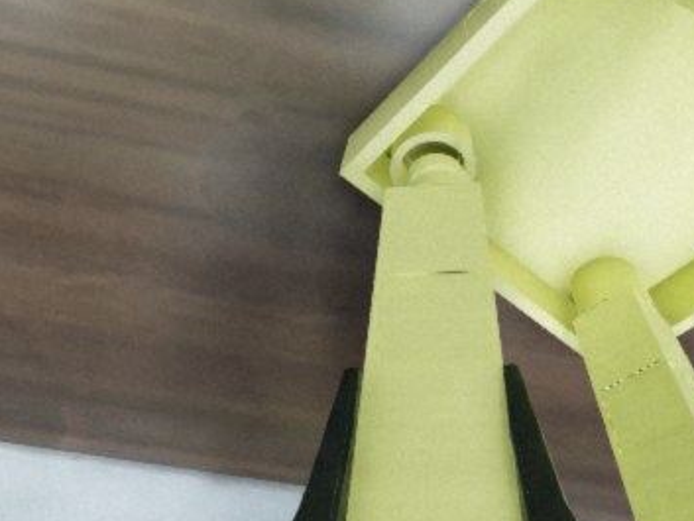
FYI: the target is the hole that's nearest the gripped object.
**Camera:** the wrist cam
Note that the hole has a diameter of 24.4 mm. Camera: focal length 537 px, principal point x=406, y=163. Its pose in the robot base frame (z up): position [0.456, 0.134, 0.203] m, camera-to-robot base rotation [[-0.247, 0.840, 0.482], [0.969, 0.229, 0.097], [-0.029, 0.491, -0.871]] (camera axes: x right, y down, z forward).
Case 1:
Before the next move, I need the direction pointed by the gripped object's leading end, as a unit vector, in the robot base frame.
[-0.10, -0.01, -1.00]

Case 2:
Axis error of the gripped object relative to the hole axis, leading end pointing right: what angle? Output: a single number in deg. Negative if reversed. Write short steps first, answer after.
Leading end at x=435, y=175
50 mm back along its center line: x=436, y=277
If it were straight, that would be at x=438, y=265
The difference has a component of 2.5 px left
At about 3.49 px/mm, that's 2.5 / 3.49 = 0.7 mm
Its rear end leans asin(0.7 / 50) = 1° that way, so its leading end points right
Answer: 1

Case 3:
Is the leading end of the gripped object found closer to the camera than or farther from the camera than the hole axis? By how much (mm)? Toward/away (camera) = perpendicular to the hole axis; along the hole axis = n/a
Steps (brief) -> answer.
Leading end at x=435, y=175, hole at x=432, y=170
Gap along the axis ≈ 4.0 mm
Pushed straight in, it lands at x=435, y=170
Its miss has a component of 0.5 px closer to the camera
Scale that way ≈ 2.32 px/mm
Offset = 0.5 / 2.32 = 0.2 mm
Answer: Closer, 0.2 mm

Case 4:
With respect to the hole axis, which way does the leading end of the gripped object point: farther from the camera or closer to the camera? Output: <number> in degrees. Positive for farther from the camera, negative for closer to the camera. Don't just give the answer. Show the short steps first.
Leading end at x=435, y=175
50 mm back along its center line: x=436, y=277
If it were straight, that would be at x=438, y=265
The difference has a component of 12.8 px farther from the camera
At about 2.69 px/mm, that's 12.8 / 2.69 = 4.8 mm
Its rear end leans asin(4.8 / 50) = 6° that way, so its leading end points closer to the camera
Answer: -6
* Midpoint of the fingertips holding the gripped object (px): x=436, y=402
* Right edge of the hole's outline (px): x=466, y=169
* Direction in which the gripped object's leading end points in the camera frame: [0.04, -0.57, 0.82]
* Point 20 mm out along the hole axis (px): x=433, y=200
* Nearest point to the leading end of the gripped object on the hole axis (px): x=433, y=176
